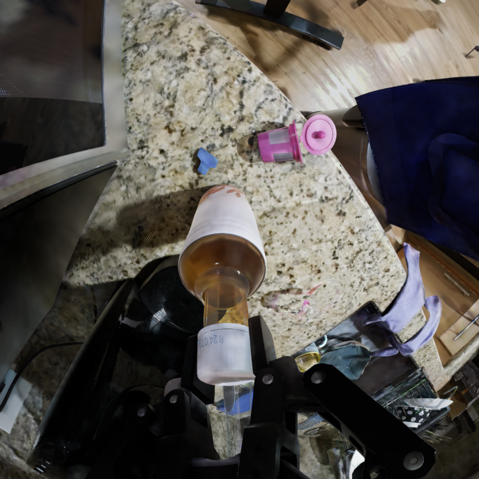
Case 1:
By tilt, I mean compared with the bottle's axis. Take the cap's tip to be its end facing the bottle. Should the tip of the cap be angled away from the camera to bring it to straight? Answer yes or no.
yes

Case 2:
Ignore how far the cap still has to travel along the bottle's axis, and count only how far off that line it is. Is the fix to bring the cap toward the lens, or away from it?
Toward the lens, 5 mm.

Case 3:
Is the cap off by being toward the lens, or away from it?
Away from the lens, 5 mm.

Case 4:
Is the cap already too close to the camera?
No
